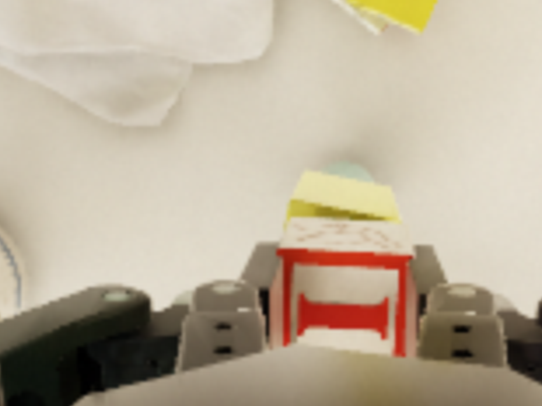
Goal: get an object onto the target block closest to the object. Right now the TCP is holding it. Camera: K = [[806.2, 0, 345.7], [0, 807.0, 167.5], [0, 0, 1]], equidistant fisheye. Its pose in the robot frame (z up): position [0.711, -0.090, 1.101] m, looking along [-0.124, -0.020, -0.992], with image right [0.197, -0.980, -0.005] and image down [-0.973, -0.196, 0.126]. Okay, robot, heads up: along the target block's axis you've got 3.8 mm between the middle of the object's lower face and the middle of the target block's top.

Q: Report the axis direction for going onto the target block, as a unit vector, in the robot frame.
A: [0.00, 0.00, -1.00]

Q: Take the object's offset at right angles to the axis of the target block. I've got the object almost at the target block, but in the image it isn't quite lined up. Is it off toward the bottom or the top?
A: bottom

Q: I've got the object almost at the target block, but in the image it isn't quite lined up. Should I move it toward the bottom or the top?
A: top

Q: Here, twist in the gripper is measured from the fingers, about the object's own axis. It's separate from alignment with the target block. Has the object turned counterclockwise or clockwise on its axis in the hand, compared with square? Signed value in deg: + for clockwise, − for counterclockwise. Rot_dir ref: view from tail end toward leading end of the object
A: 2.1

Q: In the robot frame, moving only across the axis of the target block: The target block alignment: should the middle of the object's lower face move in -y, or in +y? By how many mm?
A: +y, 3.4 mm

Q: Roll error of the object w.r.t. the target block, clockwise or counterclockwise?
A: counterclockwise

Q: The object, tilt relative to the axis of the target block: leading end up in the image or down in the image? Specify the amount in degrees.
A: up, 2.1°
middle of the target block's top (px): (334, 264)
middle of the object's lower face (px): (346, 276)
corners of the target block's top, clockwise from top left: (289, 197), (402, 220), (379, 328), (268, 307)
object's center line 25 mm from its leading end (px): (343, 309)
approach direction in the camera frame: [0.00, -0.13, 0.99]
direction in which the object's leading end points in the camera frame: [0.03, -0.16, 0.99]
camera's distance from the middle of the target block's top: 20.7 cm
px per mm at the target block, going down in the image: 3.8
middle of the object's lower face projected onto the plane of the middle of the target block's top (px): (346, 273)
